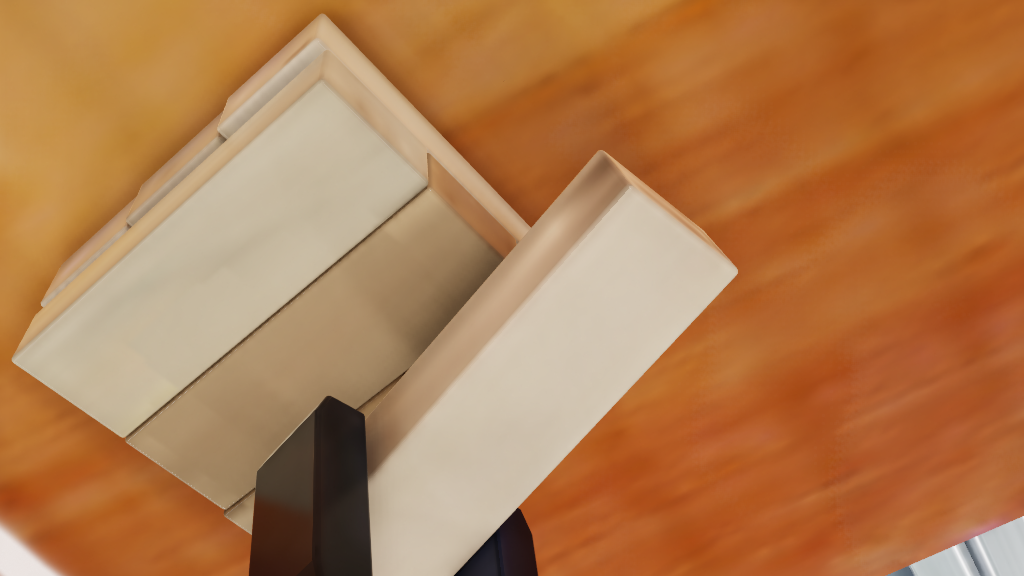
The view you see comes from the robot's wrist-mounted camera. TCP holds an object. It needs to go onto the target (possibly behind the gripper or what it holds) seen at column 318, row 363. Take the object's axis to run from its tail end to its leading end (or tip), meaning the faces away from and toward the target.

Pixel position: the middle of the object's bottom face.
(499, 363)
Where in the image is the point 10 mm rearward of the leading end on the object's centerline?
(512, 397)
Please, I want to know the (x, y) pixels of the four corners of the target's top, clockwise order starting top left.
(120, 442), (429, 184), (527, 280), (225, 514)
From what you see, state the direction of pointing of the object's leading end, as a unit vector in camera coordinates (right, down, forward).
[-0.22, -0.47, 0.86]
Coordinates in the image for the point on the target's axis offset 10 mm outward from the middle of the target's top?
(314, 398)
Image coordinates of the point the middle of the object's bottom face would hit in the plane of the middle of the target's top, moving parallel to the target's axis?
(492, 317)
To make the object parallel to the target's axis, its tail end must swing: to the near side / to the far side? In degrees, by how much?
far side, 3 degrees
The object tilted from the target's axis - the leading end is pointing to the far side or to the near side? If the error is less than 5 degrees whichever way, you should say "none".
none
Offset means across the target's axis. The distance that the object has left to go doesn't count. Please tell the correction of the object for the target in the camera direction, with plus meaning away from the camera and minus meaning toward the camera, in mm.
+9.2 mm
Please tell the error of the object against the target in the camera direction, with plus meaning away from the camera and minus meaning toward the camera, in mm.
-9.2 mm
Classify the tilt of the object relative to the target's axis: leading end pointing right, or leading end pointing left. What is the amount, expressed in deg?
left, 7 degrees
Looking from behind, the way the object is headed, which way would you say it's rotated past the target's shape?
Counterclockwise.
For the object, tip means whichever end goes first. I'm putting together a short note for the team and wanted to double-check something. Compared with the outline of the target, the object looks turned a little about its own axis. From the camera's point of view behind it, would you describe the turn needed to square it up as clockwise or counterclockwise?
Clockwise
